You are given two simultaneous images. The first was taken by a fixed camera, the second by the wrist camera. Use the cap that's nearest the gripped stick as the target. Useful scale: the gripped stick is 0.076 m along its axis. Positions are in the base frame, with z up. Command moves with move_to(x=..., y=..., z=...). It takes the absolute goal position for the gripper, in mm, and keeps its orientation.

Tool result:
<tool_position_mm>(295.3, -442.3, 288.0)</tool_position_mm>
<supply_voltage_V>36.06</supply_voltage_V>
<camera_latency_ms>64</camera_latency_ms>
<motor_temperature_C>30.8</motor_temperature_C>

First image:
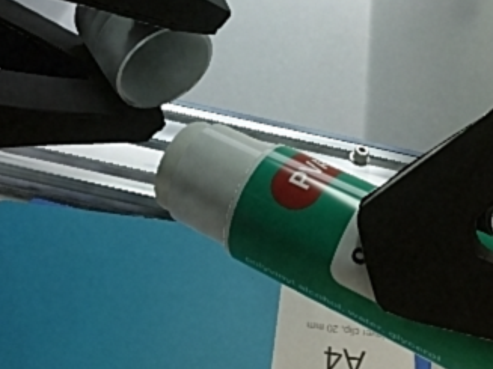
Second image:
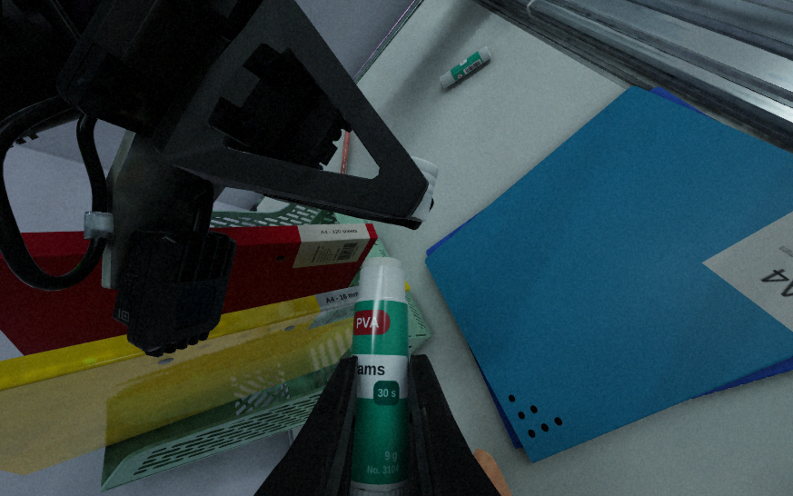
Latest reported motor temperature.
30.8 C
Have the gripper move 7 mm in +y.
move_to(x=295.3, y=-435.3, z=288.0)
